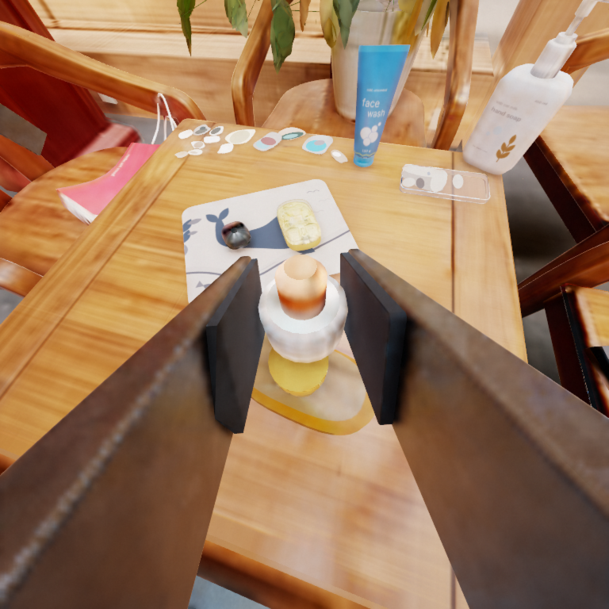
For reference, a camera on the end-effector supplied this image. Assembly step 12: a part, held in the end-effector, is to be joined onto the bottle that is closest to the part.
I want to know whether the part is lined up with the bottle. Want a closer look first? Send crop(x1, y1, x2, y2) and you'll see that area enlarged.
crop(200, 200, 400, 400)
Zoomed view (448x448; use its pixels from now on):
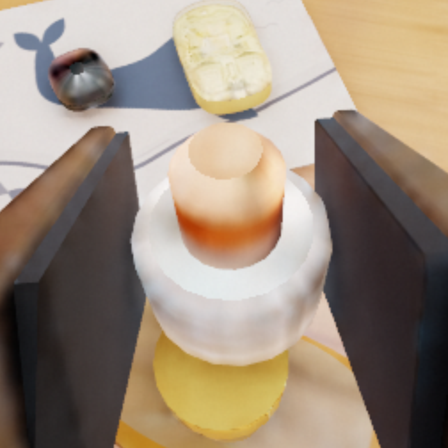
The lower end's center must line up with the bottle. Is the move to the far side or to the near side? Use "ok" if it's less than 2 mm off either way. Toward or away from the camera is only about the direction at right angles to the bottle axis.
Near side
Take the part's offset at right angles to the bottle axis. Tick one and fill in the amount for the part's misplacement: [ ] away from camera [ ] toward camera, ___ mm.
Away from camera, 11.4 mm
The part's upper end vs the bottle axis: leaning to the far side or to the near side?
Far side
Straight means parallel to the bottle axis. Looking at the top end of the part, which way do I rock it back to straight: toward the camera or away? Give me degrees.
Toward the camera, 5.5°
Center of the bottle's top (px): [221, 358]
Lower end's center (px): [235, 282]
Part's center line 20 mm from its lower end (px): [230, 221]
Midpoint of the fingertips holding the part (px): [229, 202]
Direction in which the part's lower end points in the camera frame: [0.04, 0.53, 0.85]
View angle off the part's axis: 27.1°
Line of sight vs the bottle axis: 14.0°
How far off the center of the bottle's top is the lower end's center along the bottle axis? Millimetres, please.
Can't tell exactly from nearly end-on: probably 4 to 15 mm. A look from the side would settle it.
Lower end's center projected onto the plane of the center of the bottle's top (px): [236, 296]
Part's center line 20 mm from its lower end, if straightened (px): [230, 232]
